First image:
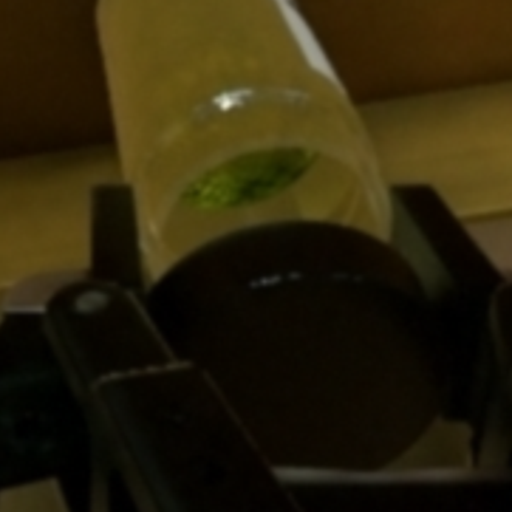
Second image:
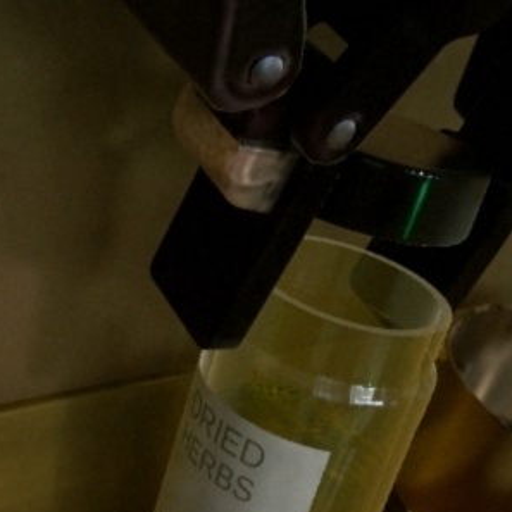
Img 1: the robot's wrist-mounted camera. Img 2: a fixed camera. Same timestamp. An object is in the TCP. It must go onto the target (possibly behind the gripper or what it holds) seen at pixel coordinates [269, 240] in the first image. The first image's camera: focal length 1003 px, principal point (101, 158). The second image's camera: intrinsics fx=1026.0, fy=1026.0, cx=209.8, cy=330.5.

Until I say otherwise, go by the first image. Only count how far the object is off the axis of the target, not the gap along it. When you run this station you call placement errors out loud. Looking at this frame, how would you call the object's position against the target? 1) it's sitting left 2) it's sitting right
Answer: 1

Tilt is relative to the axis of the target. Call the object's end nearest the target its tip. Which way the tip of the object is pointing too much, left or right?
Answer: It points too much to the right.

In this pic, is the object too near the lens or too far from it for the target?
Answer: Too far

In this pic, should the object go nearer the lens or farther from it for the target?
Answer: Nearer
